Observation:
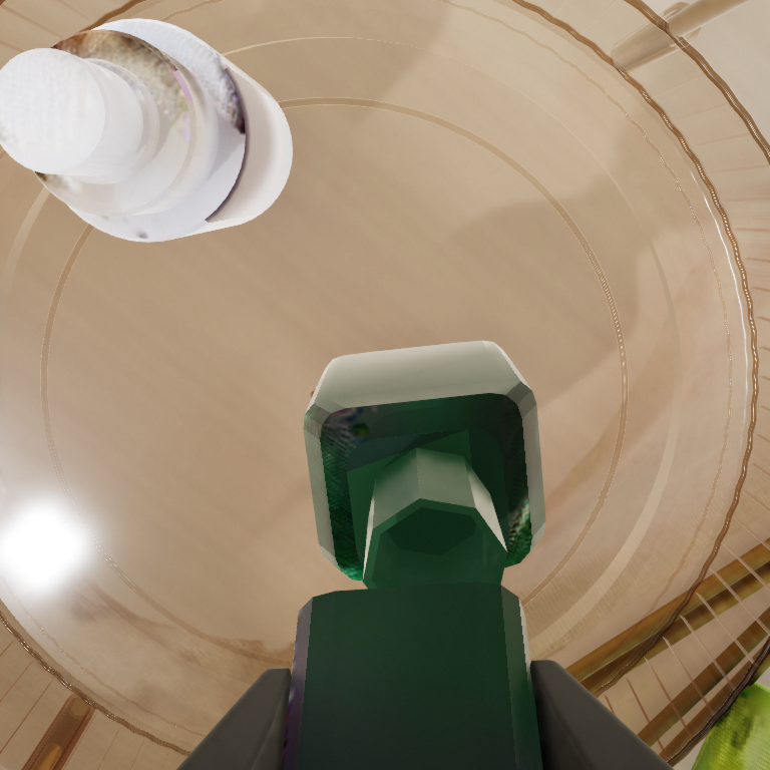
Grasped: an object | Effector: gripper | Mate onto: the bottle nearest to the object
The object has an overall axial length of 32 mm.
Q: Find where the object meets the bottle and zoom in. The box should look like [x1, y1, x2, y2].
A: [290, 340, 720, 770]
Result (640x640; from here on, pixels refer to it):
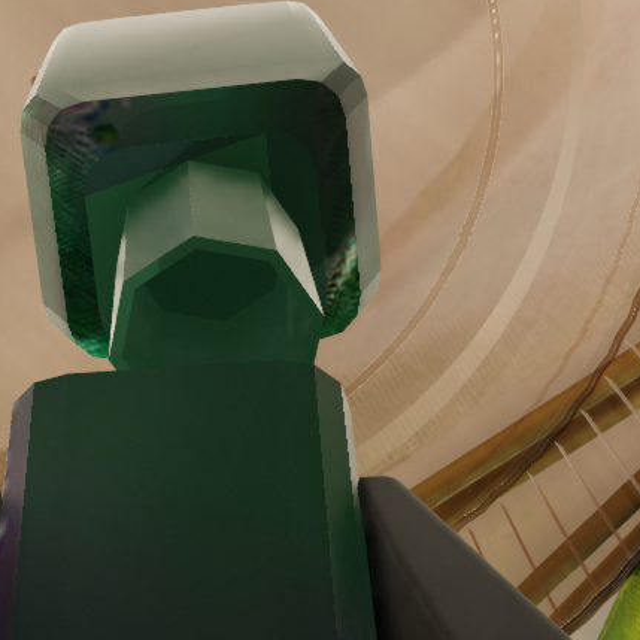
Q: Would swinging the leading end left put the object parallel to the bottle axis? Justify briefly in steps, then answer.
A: Leading end at (186, 493)
10 mm back along its center line: (187, 578)
If it were straight, that would be at (189, 554)
The difference has a component of 3.5 px left
At about 11.91 px/mm, that's 3.5 / 11.91 = 0.3 mm
Its rear end leans asin(0.3 / 10) = 2° that way, so its leading end points right
Answer: yes
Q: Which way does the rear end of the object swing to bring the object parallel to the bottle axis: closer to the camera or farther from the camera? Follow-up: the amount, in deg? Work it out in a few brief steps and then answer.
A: Leading end at (186, 493)
10 mm back along its center line: (187, 578)
If it were straight, that would be at (189, 554)
The difference has a component of 26.1 px farther from the camera
At about 10.74 px/mm, that's 26.1 / 10.74 = 2.4 mm
Its rear end leans asin(2.4 / 10) = 14° that way, so its leading end points closer to the camera
Answer: 14 deg closer
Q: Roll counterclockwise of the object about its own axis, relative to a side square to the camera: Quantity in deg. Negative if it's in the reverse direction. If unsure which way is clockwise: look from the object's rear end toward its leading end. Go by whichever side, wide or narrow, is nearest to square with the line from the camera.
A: 5
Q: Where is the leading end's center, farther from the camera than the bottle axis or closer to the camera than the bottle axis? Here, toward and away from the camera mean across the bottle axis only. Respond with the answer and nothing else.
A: farther
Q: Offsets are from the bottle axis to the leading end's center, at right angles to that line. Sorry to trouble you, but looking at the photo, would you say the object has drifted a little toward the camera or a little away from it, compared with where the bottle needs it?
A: away
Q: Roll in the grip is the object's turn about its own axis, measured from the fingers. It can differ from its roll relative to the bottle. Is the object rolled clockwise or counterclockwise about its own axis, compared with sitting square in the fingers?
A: counterclockwise
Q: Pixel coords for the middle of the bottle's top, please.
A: (216, 338)
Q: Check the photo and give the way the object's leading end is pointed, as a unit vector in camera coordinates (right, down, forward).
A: [0.02, -0.44, 0.90]
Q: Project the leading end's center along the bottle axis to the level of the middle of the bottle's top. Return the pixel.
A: (182, 369)
